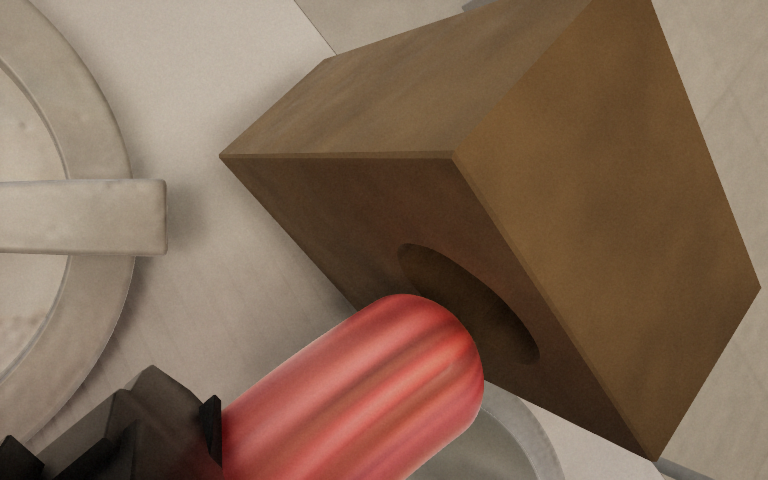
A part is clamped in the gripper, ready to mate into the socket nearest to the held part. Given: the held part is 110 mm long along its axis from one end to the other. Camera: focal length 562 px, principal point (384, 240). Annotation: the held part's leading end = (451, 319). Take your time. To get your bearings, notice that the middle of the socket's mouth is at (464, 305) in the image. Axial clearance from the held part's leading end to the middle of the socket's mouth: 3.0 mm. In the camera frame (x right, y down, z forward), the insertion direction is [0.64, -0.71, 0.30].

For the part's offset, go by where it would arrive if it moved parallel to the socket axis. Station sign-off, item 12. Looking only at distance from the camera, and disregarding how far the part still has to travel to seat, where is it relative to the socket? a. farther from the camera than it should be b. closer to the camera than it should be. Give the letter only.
a

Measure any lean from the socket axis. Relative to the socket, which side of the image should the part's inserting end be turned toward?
Left

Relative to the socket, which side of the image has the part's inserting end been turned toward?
Right

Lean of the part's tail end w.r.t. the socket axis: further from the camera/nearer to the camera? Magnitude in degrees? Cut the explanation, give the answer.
Nearer, 3°

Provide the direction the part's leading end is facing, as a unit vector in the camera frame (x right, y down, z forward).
[0.69, -0.65, 0.33]

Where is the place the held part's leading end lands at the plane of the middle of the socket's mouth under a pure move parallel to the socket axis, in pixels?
(462, 306)

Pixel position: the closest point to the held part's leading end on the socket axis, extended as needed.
(454, 318)

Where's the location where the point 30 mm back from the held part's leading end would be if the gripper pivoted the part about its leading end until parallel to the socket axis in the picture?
(339, 458)

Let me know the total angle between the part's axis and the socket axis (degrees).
5°
